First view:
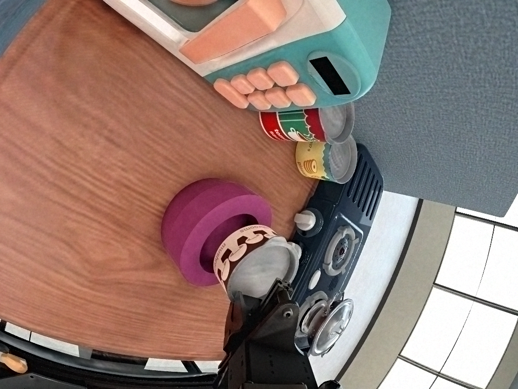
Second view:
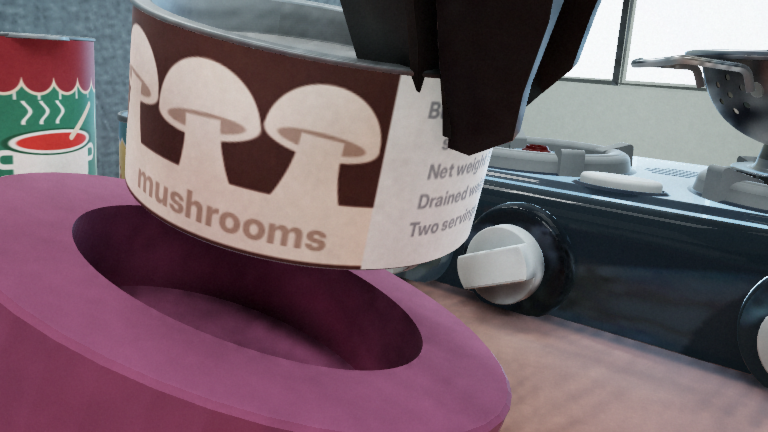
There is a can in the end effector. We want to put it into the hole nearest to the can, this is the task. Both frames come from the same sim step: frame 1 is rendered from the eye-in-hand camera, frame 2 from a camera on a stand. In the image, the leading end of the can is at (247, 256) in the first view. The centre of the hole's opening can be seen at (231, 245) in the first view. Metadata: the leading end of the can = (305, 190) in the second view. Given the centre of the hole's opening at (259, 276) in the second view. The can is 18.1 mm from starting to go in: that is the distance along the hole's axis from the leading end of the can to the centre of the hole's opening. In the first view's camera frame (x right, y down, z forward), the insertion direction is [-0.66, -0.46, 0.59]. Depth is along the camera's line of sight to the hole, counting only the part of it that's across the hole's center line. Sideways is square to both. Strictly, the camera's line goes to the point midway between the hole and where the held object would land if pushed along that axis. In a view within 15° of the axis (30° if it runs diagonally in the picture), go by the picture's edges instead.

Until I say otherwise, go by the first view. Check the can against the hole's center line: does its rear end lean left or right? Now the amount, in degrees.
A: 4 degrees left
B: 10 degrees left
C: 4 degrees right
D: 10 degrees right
A

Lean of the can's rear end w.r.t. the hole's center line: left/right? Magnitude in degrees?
left, 4 degrees

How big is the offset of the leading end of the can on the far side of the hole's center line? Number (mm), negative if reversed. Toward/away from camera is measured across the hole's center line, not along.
4

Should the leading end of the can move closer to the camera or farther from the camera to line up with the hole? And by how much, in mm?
closer, 4 mm

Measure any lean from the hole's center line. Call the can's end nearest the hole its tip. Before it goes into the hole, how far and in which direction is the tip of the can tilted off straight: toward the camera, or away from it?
16° away from the camera

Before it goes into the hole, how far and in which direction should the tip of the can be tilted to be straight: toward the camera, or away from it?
16° toward the camera

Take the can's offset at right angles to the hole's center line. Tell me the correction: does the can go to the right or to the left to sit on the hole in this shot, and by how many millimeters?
To the left, 3 millimeters

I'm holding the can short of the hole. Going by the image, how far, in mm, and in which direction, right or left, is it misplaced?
3 mm, right

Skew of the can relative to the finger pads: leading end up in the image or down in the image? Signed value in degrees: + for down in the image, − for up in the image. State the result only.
1
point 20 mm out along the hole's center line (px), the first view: (244, 258)
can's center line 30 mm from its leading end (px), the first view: (264, 276)
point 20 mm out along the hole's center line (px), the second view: (296, 180)
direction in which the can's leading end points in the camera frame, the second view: [-0.18, 0.91, 0.37]
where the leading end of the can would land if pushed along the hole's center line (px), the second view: (272, 273)
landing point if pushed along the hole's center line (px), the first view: (235, 244)

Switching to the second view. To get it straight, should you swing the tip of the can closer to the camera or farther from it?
closer

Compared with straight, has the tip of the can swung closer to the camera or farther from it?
farther
